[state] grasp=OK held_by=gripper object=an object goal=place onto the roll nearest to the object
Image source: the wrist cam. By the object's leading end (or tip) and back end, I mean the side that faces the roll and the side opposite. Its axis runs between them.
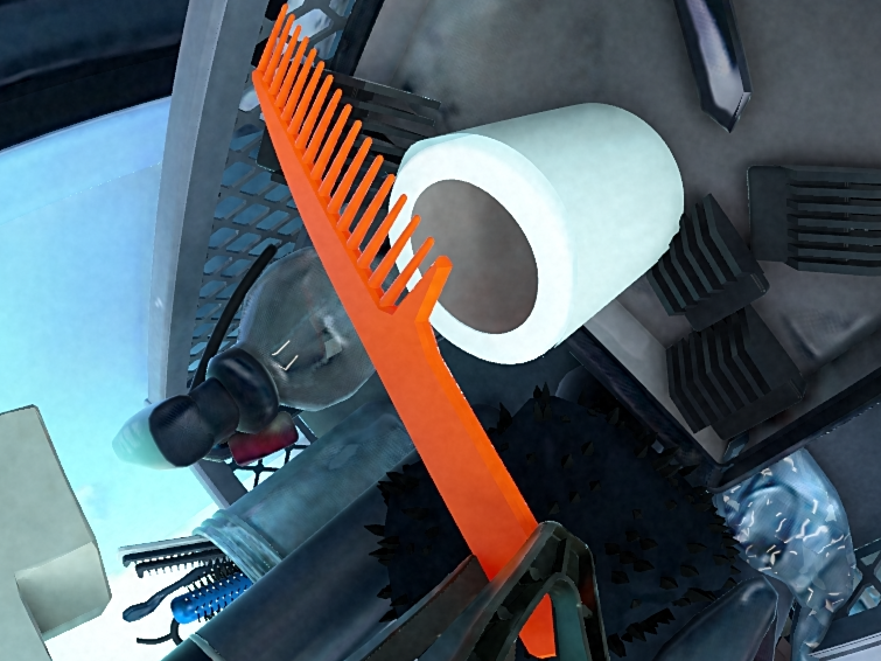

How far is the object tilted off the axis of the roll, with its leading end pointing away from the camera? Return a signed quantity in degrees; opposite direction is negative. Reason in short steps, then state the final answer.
Leading end at (393, 278)
10 mm back along its center line: (360, 283)
If it were straight, that would be at (365, 293)
The difference has a component of 1.2 px away from the camera
At about 2.42 px/mm, that's 1.2 / 2.42 = 0.5 mm
Its back end leans asin(0.5 / 10) = 3° that way, so its leading end points toward the camera
Final answer: -3

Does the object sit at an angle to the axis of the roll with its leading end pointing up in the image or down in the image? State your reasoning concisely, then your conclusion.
Leading end at (393, 278)
10 mm back along its center line: (360, 283)
If it were straight, that would be at (365, 293)
The difference has a component of 10.5 px up in the image
At about 4.13 px/mm, that's 10.5 / 4.13 = 2.5 mm
Its back end leans asin(2.5 / 10) = 14° that way, so its leading end points down in the image
Final answer: down

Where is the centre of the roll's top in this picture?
(466, 261)

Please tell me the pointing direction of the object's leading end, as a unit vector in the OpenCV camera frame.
[0.73, -0.20, 0.66]

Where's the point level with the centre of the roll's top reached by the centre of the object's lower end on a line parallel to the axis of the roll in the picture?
(461, 243)

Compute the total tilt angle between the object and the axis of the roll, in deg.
15
